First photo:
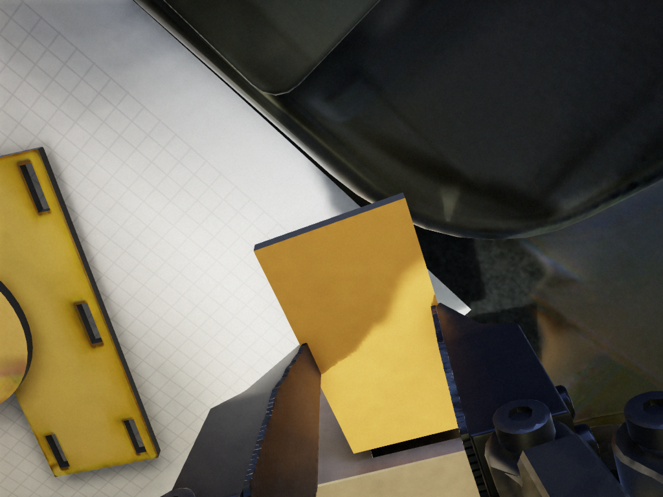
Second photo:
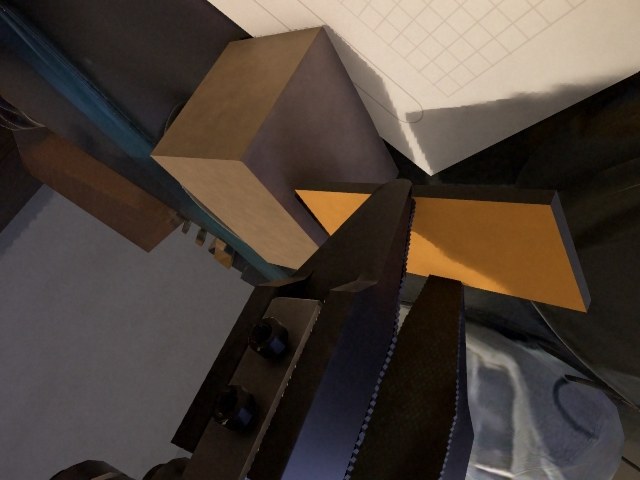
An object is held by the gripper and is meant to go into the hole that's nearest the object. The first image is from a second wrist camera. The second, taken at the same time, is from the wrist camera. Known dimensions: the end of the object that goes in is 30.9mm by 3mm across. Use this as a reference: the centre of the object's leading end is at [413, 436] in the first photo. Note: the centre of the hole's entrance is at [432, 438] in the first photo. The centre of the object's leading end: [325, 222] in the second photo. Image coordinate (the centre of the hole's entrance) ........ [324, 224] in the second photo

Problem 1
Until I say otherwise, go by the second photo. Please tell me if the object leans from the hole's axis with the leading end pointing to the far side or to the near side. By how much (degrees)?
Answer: 8 degrees to the far side
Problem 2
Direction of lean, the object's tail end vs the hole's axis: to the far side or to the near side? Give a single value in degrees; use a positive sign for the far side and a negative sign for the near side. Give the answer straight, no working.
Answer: -8
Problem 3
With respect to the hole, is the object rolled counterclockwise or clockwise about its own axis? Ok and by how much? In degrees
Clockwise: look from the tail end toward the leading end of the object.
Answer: 4 degrees clockwise
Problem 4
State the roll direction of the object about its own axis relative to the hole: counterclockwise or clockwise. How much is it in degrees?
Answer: 4 degrees clockwise
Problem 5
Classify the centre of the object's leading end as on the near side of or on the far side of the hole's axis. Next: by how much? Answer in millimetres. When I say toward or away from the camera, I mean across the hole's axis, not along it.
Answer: 5.1 mm to the near side
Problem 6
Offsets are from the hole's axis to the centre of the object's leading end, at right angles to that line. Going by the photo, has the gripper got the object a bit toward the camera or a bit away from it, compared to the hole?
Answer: A bit toward the camera, 5.1 mm.
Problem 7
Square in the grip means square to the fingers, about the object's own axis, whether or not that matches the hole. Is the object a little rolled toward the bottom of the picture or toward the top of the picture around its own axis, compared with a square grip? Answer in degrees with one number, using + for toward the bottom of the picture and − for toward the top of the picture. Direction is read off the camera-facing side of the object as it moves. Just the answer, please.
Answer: 2
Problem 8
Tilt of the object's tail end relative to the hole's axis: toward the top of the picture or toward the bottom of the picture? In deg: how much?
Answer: 0 degrees
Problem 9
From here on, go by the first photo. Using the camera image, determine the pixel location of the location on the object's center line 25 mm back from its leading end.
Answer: [383, 359]
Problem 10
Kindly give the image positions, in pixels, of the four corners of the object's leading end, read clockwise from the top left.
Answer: [354, 448], [471, 415], [474, 423], [355, 457]
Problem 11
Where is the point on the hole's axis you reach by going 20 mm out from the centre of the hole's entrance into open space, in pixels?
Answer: [419, 373]
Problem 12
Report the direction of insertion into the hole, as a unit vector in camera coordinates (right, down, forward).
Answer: [0.22, 0.90, 0.37]
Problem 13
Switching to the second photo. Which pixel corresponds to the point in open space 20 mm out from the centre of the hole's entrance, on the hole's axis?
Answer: [386, 233]
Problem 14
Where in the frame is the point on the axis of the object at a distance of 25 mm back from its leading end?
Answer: [401, 234]
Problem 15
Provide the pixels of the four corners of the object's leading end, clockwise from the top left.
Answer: [297, 180], [354, 250], [349, 259], [290, 189]
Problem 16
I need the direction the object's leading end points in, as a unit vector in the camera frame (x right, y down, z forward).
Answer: [-0.69, -0.13, 0.71]
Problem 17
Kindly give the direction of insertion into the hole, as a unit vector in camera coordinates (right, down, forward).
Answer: [-0.79, -0.15, 0.60]
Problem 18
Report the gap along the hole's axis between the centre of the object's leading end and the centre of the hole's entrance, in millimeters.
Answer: 3.8
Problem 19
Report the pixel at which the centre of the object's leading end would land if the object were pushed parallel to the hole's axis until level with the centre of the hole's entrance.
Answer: [314, 220]
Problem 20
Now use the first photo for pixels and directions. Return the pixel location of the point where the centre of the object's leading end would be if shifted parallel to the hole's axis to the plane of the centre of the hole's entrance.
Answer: [416, 448]
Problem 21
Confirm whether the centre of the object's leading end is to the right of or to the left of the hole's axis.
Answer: Left
